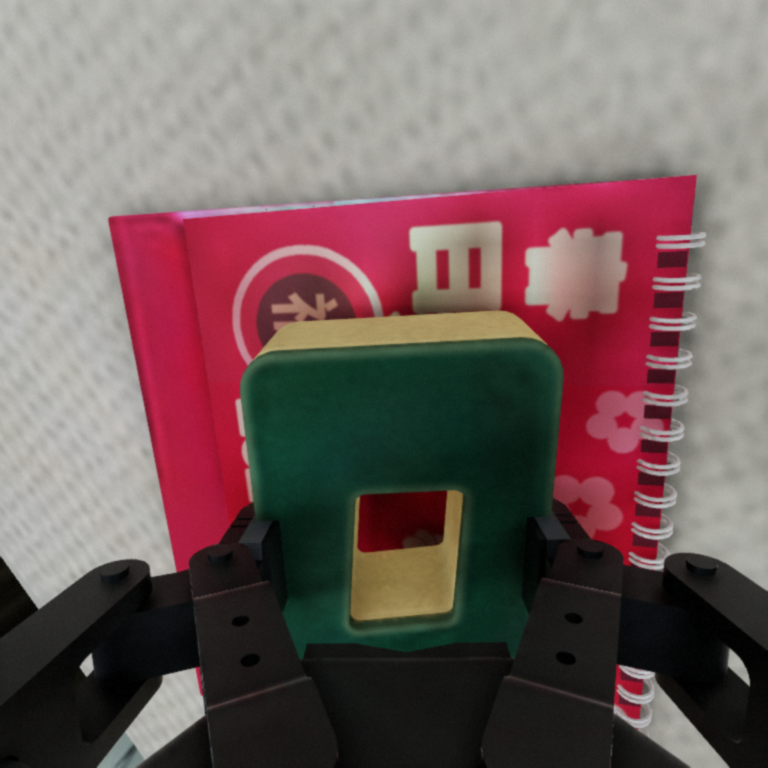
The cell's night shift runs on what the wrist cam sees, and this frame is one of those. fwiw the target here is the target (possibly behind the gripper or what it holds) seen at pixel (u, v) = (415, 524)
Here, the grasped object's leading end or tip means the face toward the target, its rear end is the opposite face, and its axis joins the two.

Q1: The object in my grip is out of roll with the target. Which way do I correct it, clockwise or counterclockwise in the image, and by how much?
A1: Counterclockwise, by 2°.
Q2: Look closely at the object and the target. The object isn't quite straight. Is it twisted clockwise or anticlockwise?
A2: clockwise
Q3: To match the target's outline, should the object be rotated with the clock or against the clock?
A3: against
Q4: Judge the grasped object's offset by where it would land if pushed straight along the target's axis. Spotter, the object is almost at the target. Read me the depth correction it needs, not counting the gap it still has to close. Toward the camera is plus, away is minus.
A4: -18.7 mm
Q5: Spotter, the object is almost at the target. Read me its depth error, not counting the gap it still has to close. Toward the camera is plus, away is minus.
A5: +18.7 mm
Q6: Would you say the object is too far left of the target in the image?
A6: Yes
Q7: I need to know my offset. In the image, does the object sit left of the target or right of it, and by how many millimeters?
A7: Left of it, 6.9 mm
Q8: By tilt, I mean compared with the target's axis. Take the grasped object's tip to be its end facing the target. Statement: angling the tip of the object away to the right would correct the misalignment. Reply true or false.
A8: true
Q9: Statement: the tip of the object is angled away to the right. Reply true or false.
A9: false
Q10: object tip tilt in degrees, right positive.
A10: -14
